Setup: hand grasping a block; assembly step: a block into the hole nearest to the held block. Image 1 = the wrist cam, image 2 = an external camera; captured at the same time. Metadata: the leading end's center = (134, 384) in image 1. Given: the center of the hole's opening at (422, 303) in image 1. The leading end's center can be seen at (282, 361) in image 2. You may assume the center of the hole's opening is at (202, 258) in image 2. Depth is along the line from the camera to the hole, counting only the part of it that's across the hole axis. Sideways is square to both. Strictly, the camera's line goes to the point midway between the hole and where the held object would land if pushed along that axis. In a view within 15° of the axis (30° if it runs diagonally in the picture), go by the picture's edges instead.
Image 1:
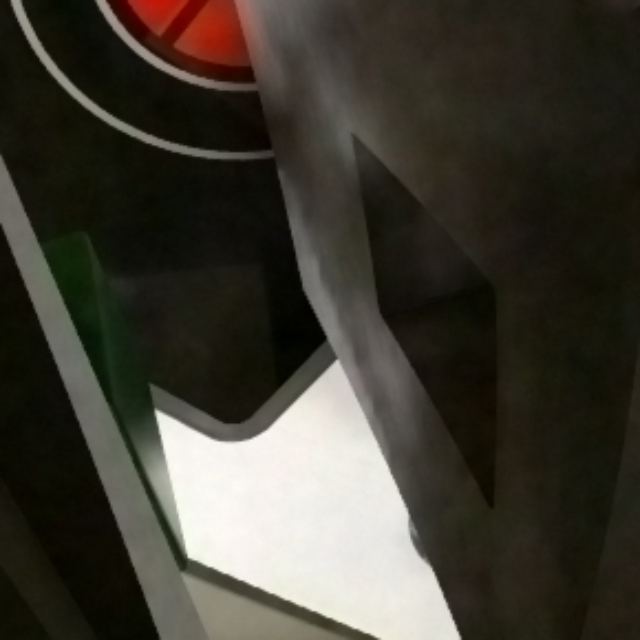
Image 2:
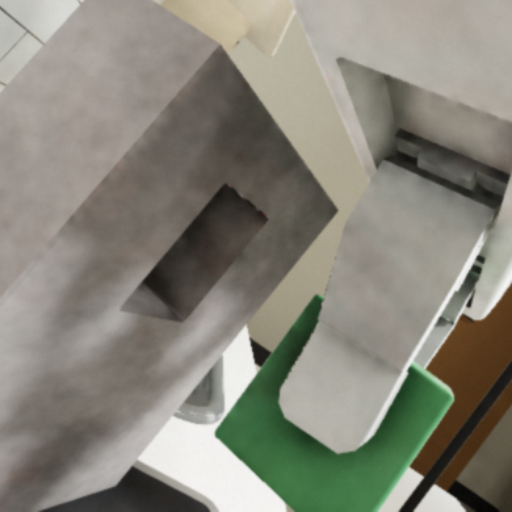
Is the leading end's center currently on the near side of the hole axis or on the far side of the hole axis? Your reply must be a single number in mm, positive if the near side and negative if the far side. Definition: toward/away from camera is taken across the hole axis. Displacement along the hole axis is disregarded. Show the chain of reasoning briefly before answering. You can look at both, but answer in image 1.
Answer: Image 1: leading end at (134, 384), hole at (422, 303)
Image 2: leading end at (282, 361), hole at (202, 258)
Let g be the gap along the axis, d the offset away from image 1's camera, and s the offset downward in image 1
s ≈ 0.1 mm
In image 1 it looks 34.1 mm out along the axis: 0.97 g + 0.26 d = 34.1
In image 2 it looks 5.5 mm across the axis (down is positive): 0.7 d - 0.71 s = 5.5
Solving: g = 33.0 mm, d = 8.0 mm
=> -8.0

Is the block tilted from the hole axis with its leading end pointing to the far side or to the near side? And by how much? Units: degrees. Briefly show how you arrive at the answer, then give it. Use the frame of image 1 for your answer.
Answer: If it were straight, the block would be seen about 97° from end-on
It's seen about 96° from end-on
Its tail end leans 97 - 96 = 1° to the near side, so its leading end points to the far side
=> 1 degree to the far side
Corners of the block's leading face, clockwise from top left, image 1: (84, 225), (148, 377), (193, 572), (110, 396)
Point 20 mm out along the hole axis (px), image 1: (244, 351)
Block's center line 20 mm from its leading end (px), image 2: (346, 414)
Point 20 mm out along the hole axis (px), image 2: (255, 305)
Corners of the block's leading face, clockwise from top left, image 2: (314, 291), (339, 305), (256, 419), (210, 434)
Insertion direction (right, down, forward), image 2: [-0.75, -0.57, 0.32]
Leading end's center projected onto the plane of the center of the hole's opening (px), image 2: (196, 281)
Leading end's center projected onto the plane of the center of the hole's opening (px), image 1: (405, 308)
